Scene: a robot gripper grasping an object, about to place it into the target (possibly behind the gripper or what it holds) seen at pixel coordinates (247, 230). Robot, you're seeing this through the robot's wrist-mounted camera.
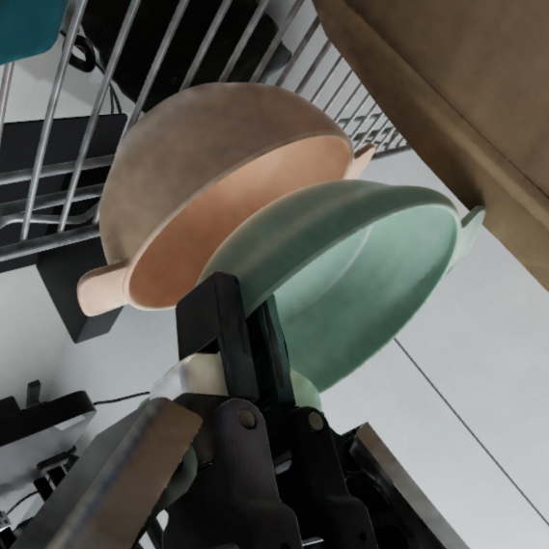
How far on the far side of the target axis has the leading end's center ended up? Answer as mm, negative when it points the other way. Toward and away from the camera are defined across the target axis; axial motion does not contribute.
-12.6
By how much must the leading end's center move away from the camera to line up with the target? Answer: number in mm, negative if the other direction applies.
12.6
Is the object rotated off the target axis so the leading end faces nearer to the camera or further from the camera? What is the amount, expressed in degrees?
16° further
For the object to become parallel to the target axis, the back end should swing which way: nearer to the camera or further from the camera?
further
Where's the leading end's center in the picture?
(284, 259)
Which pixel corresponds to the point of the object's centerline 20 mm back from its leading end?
(312, 295)
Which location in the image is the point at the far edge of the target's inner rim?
(268, 257)
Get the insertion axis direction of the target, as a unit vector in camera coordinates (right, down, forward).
[-0.59, -0.71, 0.38]
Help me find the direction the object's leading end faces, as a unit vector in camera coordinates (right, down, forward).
[-0.55, -0.57, 0.61]
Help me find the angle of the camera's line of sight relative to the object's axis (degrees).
61
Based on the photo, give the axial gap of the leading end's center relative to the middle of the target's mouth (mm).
23.3
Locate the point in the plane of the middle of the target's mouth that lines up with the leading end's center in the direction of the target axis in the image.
(251, 215)
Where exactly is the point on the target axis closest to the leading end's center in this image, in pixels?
(278, 272)
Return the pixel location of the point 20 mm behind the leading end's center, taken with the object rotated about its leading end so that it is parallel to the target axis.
(314, 299)
